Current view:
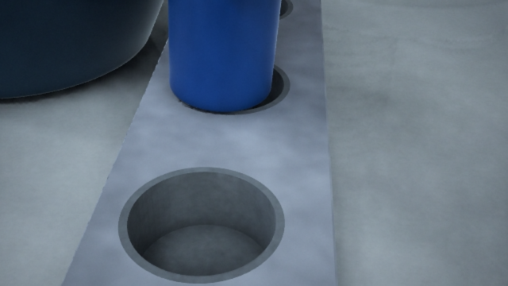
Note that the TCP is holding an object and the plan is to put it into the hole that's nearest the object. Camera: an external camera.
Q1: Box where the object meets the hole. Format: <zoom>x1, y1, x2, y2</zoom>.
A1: <zoom>140, 0, 400, 260</zoom>
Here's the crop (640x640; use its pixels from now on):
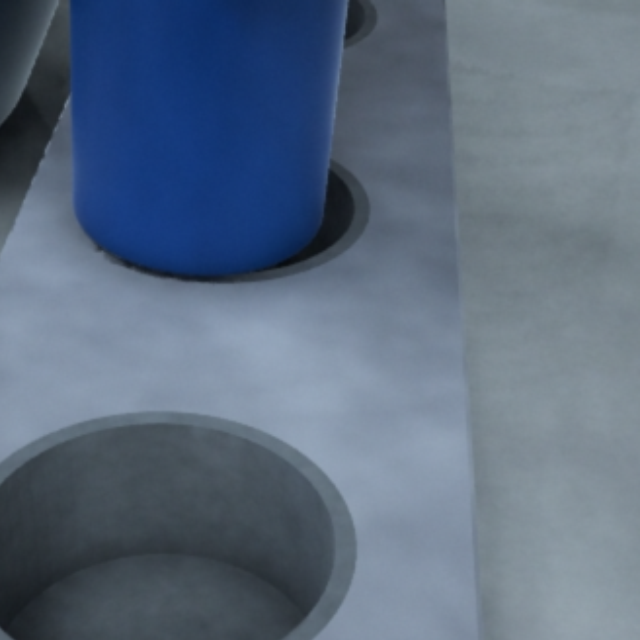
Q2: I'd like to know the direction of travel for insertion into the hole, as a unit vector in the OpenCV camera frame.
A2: [-0.03, 0.81, 0.59]
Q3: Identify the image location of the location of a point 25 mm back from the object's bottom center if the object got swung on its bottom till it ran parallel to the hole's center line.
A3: (197, 4)
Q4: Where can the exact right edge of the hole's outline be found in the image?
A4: (354, 203)
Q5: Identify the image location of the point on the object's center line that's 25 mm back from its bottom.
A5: (208, 8)
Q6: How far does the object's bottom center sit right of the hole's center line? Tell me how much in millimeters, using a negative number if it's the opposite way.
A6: -3.0
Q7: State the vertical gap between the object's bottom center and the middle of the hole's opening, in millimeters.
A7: 1.3 mm
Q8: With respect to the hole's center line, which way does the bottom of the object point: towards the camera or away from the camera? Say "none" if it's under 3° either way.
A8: none
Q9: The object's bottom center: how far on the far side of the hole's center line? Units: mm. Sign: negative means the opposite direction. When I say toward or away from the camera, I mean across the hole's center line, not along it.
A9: -3.2
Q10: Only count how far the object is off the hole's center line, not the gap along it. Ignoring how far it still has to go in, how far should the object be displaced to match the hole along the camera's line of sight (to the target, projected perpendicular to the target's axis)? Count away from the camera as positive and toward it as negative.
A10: +3.2 mm
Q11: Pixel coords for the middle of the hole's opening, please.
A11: (223, 202)
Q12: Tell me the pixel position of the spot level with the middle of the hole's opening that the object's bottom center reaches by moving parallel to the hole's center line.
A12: (198, 215)
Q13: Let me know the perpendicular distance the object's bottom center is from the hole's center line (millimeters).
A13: 4.4 mm
